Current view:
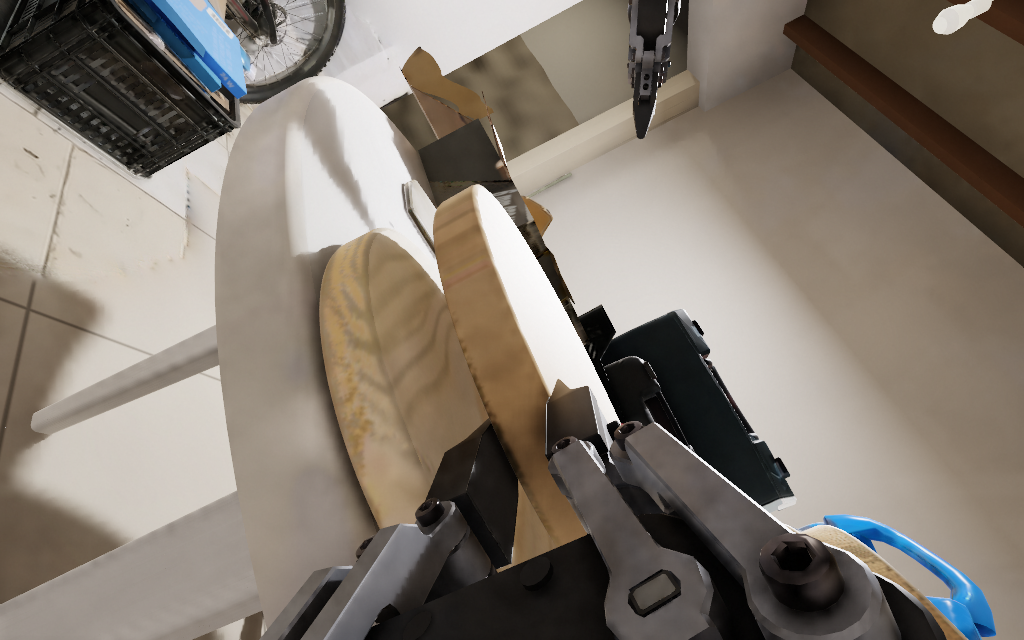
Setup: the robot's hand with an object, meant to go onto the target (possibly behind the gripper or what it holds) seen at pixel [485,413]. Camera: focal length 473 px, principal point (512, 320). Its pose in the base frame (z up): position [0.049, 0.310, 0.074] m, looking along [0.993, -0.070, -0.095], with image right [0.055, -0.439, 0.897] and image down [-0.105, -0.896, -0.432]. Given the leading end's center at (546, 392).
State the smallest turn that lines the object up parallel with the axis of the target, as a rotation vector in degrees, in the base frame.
[1, 5, 0]
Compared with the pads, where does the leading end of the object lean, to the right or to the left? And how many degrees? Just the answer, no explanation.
89.9 degrees left
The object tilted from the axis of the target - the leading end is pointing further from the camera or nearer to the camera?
Further
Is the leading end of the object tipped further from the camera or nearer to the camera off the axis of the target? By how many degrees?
5.0 degrees further
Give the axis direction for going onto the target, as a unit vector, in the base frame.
[0.00, 0.00, -1.00]
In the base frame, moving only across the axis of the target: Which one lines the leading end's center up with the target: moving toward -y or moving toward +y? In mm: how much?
3.3 mm +y
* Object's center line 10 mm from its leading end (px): (564, 383)
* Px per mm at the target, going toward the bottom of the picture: 2.0
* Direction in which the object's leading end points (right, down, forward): [-0.88, 0.44, 0.18]
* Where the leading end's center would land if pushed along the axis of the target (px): (488, 419)
